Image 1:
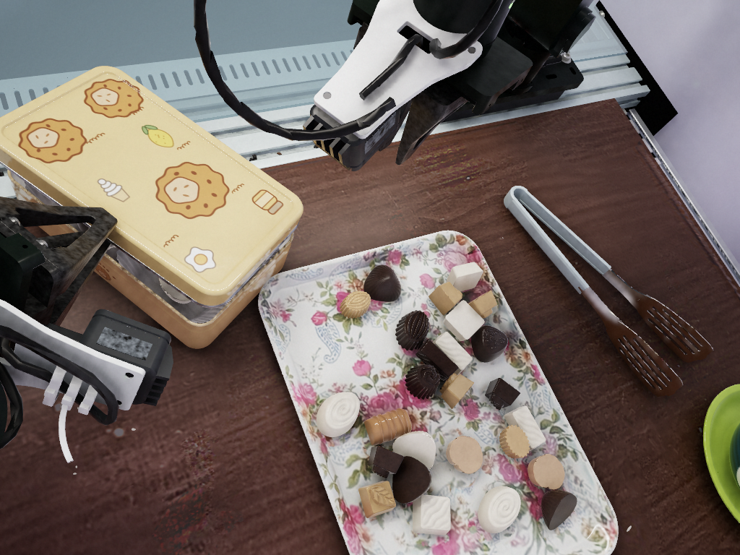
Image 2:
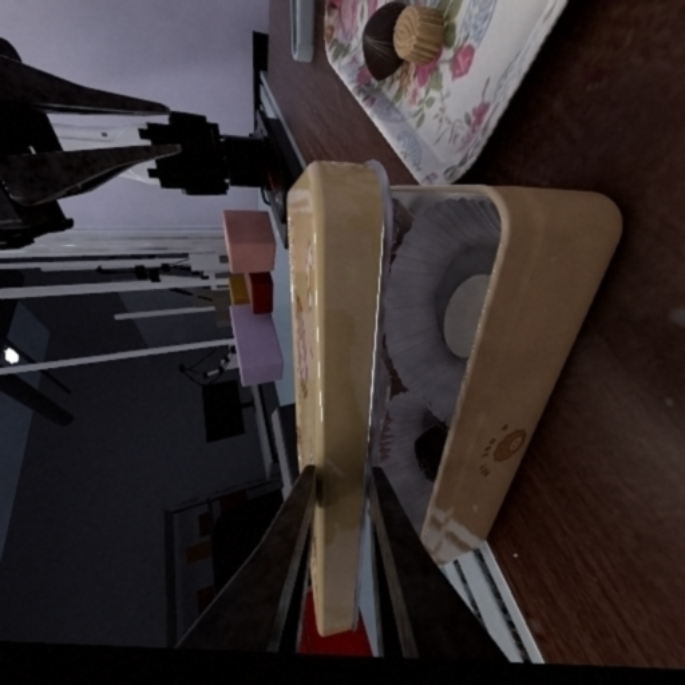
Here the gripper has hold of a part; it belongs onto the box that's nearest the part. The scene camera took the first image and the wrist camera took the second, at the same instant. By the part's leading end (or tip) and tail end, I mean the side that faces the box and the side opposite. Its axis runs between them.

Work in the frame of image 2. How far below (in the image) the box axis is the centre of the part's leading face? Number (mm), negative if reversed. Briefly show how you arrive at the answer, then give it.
Leading end at (334, 395), box at (371, 385)
Gap along the axis ≈ 21.5 mm
Pushed straight on, it lands at (371, 387)
Its miss has a component of 2.1 px toward the bottom of the picture
Scale that way ≈ 1.89 px/mm
Offset = 2.1 / 1.89 = 1.1 mm
Answer: 1.1
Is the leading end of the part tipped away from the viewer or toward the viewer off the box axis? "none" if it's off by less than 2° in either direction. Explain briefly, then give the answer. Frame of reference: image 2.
If it were straight, the part would be seen about 72° from end-on
It's seen about 80° from end-on
Its tail end leans 80 - 72 = 8° away from the viewer, so its leading end points toward the viewer
Answer: toward
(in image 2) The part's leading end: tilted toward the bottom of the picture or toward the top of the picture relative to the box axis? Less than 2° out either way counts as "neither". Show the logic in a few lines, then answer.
Leading end at (334, 395)
10 mm back along its center line: (314, 397)
If it were straight, that would be at (315, 399)
The difference has a component of 2.3 px toward the top of the picture
At about 2.02 px/mm, that's 2.3 / 2.02 = 1.1 mm
Its tail end leans asin(1.1 / 10) = 6° that way, so its leading end points toward the bottom of the picture
Answer: down
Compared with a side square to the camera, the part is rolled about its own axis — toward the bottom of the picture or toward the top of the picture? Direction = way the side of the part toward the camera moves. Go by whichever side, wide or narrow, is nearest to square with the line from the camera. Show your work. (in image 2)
Across its leading end, its midline runs from (331, 523) to (338, 179)
Square to the camera, that would run from (355, 612) to (317, 223)
So it's rolled about 34° toward the bottom of the picture
Answer: down
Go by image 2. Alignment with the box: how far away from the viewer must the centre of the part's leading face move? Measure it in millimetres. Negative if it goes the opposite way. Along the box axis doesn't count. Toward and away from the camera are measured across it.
-1.0
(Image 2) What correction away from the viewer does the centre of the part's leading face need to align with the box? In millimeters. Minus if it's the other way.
-1.0
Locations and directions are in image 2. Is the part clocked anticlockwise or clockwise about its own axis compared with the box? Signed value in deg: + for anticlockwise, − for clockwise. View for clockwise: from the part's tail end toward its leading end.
4
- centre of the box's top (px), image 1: (157, 202)
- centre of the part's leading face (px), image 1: (155, 185)
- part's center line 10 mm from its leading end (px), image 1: (156, 176)
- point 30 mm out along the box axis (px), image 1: (156, 180)
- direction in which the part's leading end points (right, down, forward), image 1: [-0.38, 0.54, 0.76]
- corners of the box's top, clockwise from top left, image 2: (337, 185), (523, 182), (408, 594), (330, 440)
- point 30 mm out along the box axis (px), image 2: (318, 396)
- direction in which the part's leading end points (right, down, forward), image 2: [0.98, -0.06, 0.21]
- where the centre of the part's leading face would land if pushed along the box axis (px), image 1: (155, 201)
